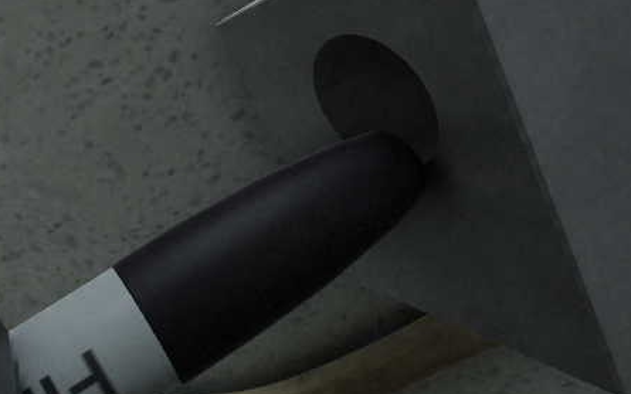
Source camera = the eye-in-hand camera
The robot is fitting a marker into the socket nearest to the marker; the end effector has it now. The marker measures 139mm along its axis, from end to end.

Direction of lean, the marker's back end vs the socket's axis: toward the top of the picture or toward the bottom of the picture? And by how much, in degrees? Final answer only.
0.7° up
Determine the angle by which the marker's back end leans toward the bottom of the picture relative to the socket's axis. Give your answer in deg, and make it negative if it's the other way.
-0.7
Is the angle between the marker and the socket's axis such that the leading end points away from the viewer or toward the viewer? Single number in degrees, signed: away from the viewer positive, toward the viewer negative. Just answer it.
-1.0
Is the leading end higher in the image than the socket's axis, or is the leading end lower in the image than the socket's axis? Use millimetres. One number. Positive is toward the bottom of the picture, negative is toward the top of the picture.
11
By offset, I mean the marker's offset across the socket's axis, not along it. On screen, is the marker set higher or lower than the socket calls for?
lower
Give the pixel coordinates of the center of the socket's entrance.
x=368, y=105
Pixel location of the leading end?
x=395, y=163
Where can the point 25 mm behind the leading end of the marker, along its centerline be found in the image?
x=277, y=238
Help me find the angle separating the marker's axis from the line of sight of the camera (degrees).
55.9
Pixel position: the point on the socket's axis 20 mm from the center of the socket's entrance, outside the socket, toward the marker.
x=277, y=163
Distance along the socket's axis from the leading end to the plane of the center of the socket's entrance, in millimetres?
2 mm
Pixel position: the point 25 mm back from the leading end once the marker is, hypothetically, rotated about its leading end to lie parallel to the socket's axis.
x=279, y=240
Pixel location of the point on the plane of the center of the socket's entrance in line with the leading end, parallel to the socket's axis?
x=405, y=156
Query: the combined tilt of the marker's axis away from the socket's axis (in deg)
1.2
